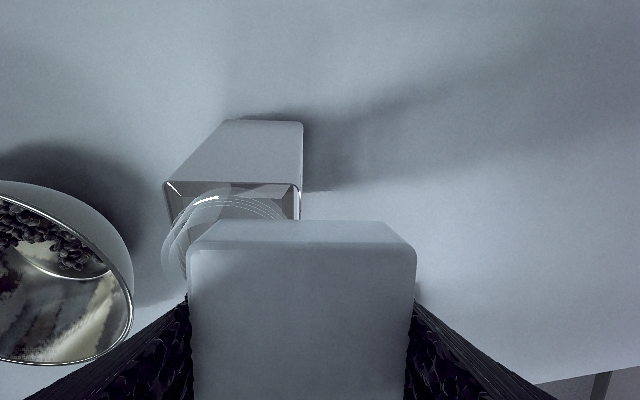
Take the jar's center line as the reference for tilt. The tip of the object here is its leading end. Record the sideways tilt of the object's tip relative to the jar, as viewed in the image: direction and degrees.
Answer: Right, 3°
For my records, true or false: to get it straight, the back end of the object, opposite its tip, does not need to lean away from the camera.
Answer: False
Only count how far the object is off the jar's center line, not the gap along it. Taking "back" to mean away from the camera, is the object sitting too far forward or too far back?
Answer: too far forward
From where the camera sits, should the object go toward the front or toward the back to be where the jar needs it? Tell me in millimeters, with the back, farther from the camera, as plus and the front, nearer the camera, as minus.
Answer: +10.6 mm
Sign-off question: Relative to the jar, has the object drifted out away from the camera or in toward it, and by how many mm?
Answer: In toward the camera, 10.6 mm
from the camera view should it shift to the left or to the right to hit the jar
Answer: to the left
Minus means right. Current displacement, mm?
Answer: -30.4 mm
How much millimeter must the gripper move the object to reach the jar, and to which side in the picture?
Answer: 30.4 mm to the left
